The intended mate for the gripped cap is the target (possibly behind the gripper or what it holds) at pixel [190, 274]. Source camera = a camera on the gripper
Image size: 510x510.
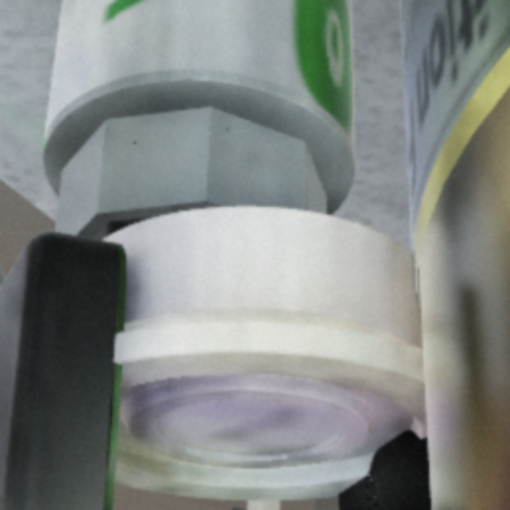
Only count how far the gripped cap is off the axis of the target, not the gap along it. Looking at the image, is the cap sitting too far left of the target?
No

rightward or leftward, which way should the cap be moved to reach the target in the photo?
leftward

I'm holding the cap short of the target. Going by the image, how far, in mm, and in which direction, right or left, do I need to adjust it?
4.9 mm, left

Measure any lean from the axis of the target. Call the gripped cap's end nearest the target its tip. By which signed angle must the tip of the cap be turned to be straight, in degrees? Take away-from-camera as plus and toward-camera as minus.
+3.3°

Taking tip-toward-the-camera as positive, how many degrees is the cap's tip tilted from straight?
3.3 degrees

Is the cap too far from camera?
No

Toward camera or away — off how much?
3.8 mm toward the camera.

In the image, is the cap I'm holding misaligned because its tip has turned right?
No

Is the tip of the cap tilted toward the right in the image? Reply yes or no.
no

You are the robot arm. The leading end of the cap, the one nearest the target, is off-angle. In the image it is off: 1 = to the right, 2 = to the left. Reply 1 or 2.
2
